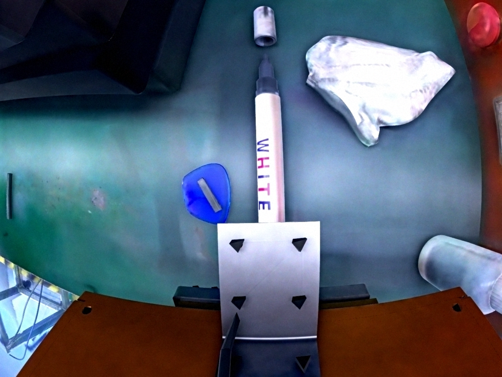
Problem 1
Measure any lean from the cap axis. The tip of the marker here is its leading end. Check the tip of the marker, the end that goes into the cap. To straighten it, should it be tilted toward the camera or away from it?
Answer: Toward the camera
